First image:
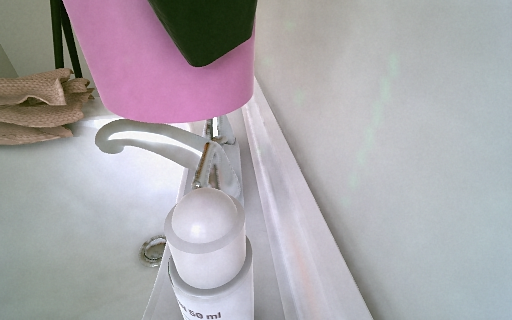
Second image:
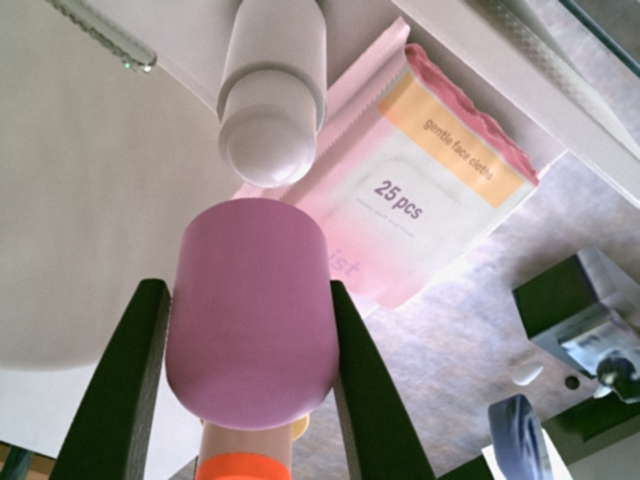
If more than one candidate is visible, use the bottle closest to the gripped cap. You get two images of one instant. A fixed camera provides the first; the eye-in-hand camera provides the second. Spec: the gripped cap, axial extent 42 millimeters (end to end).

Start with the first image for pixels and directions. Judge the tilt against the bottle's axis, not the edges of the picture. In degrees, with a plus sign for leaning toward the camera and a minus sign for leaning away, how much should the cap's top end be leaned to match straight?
-4°
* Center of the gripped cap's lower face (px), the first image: [183, 89]
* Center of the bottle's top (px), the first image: [202, 196]
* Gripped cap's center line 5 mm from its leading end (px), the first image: [180, 69]
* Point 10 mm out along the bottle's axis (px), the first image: [198, 174]
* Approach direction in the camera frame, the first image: [-0.01, 0.82, 0.57]
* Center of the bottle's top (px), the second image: [265, 168]
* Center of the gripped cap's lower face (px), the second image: [254, 255]
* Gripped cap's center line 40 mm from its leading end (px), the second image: [253, 393]
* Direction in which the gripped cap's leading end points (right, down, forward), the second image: [-0.07, -0.67, 0.74]
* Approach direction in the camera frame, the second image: [-0.01, -0.65, 0.76]
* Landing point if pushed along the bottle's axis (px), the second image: [264, 169]
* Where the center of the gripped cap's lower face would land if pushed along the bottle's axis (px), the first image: [201, 196]
